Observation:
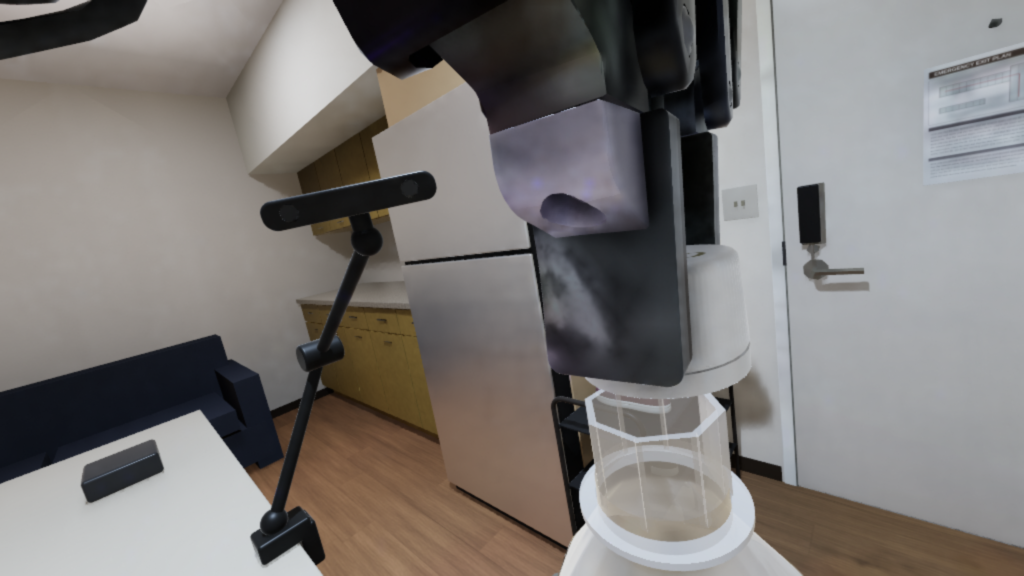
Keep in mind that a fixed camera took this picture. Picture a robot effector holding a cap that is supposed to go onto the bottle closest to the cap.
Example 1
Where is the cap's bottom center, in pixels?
(660, 362)

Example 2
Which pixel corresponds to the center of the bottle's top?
(649, 403)

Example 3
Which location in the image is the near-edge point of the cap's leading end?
(667, 401)

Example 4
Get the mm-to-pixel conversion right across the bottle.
5.4

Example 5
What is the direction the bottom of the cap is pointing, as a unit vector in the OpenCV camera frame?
[0.19, 0.97, 0.17]

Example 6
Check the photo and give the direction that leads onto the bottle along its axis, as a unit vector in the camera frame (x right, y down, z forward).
[0.17, 0.97, 0.17]

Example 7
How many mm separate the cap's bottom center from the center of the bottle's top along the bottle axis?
6.5 mm

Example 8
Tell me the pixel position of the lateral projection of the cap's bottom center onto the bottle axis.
(645, 372)

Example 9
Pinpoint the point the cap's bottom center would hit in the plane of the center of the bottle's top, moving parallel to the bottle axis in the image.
(664, 392)

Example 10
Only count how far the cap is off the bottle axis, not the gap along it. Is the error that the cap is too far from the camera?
Yes

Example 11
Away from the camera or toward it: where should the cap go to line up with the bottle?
Toward it

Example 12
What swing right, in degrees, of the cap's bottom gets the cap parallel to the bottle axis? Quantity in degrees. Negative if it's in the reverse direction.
-0.6
